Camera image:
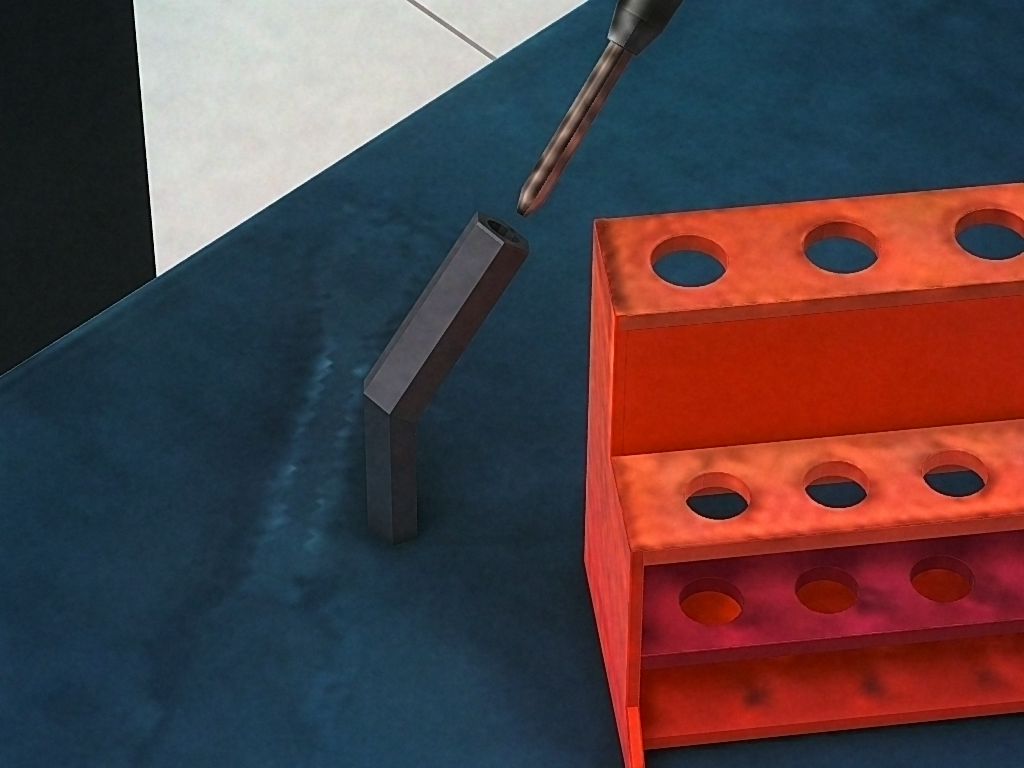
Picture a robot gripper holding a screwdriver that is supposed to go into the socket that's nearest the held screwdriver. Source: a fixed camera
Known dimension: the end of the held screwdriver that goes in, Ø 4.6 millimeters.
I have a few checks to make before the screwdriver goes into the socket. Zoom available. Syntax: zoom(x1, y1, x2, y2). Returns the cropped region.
zoom(410, 50, 650, 290)
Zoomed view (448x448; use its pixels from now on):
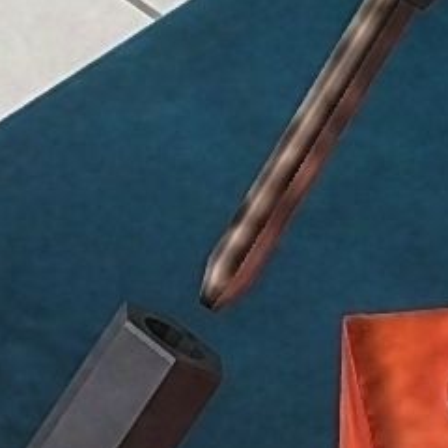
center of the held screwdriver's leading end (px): (207, 307)
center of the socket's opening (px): (174, 338)
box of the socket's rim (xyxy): [144, 317, 204, 359]
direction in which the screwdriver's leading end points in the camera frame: [-0.51, 0.85, 0.10]
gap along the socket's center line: 5.1 mm
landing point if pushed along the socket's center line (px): (178, 351)
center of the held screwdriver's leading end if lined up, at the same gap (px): (203, 295)
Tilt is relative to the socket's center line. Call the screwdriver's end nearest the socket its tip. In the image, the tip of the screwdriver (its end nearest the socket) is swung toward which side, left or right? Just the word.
right
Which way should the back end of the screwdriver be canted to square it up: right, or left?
It should be canted right.
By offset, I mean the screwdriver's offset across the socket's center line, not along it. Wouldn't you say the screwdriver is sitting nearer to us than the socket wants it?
Yes
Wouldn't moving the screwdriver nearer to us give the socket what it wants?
No
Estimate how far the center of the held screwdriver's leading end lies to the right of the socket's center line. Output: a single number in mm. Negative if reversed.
1.0
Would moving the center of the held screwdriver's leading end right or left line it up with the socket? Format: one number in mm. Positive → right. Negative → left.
-1.0
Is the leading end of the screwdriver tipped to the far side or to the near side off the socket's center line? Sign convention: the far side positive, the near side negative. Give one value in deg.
-10.7
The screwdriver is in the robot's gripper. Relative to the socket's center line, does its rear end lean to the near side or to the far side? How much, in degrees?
far side, 10.7 deg
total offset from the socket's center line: 3.2 mm
